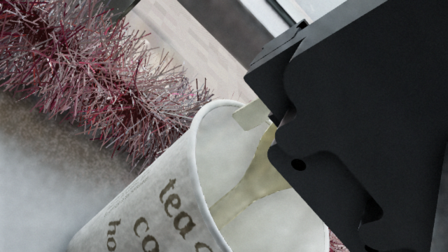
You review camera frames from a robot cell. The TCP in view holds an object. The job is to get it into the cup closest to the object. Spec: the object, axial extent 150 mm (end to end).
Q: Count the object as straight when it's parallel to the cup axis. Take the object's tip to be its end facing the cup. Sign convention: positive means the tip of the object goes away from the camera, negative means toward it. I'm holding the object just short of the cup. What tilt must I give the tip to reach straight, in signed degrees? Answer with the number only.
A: -10.6
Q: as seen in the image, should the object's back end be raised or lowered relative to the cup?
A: it should be raised.
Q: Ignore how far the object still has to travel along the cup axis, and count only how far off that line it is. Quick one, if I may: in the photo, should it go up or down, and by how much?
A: Down, 29.3 mm
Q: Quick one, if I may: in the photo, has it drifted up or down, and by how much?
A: Up, 29.3 mm
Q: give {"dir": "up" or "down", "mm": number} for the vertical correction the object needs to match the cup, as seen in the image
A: {"dir": "down", "mm": 29.3}
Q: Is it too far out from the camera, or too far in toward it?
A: Too far in toward the camera, 4.6 mm.
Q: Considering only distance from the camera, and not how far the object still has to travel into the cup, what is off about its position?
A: It is too close to the camera
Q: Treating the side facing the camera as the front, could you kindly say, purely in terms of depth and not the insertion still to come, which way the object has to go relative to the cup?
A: Toward the back
